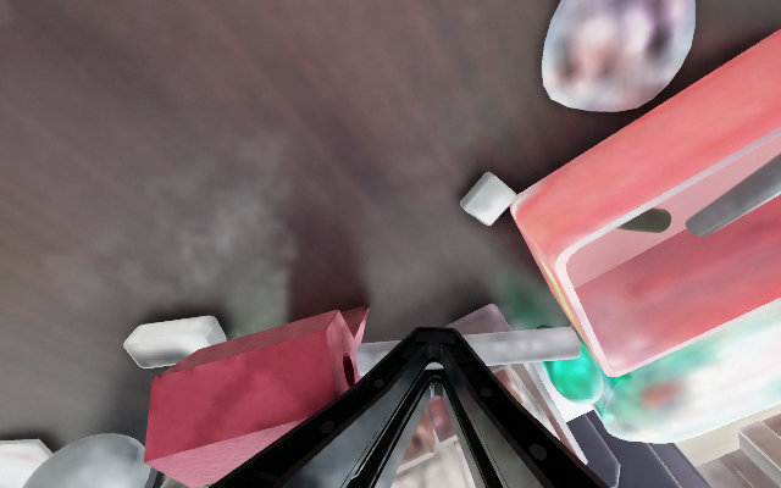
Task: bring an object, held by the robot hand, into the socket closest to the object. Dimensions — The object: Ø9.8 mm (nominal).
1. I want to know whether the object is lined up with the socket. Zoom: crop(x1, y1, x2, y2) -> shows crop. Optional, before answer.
crop(290, 290, 420, 420)
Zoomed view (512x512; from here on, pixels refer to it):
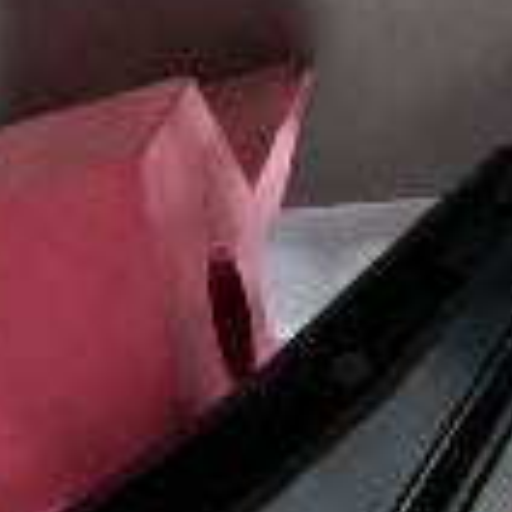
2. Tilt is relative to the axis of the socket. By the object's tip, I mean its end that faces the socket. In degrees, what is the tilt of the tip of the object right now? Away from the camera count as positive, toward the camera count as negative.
-4°
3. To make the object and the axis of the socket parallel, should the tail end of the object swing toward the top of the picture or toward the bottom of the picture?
Up
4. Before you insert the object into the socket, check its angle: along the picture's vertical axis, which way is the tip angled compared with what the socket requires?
Up
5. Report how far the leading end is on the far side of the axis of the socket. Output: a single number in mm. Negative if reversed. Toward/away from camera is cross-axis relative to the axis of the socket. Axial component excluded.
3.4
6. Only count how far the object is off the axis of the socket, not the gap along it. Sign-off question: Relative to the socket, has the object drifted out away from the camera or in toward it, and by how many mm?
Out away from the camera, 3.4 mm
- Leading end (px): (268, 274)
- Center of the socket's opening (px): (232, 315)
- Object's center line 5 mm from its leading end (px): (328, 269)
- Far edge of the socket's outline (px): (249, 309)
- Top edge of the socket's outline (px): (217, 242)
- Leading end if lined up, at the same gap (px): (265, 306)
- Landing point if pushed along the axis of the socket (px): (236, 283)
